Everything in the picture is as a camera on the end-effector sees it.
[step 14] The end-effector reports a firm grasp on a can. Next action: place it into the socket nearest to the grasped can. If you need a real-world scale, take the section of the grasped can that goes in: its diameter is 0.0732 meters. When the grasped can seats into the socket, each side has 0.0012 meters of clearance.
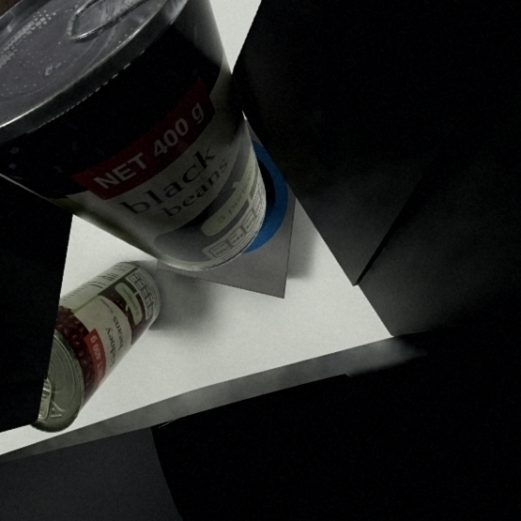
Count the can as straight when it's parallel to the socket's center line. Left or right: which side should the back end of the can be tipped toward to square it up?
Right
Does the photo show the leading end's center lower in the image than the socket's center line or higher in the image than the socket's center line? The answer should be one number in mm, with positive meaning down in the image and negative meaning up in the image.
-0.1
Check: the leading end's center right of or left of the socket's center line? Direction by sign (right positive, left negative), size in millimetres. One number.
-1.1
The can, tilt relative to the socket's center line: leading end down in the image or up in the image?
Down
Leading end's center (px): (201, 206)
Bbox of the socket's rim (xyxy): [178, 146, 274, 243]
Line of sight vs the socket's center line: 14°
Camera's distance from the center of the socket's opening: 19.7 cm
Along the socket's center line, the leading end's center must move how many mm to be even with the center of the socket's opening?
Unclear from nearly end-on: roughly 48 to 68 mm. A look from the side would settle it.
